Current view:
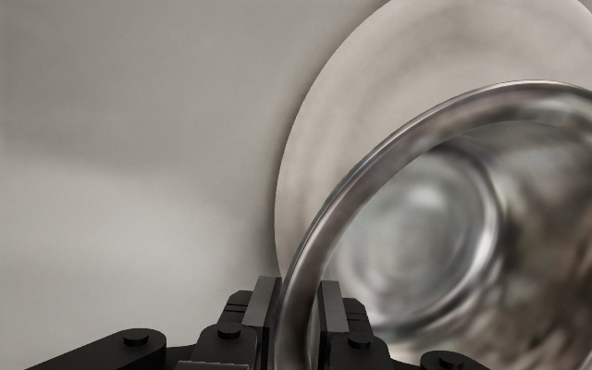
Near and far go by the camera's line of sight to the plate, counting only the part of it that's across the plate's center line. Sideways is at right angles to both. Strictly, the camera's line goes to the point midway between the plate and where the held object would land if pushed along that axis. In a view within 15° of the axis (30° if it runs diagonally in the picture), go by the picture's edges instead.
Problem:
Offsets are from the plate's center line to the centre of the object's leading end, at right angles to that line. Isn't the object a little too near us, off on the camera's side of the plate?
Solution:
Yes

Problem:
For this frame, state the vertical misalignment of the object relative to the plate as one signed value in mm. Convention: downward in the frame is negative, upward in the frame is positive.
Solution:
-28 mm

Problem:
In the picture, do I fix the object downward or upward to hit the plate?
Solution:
Fix it upward in the picture.

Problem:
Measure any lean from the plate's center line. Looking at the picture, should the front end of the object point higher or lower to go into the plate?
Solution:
lower
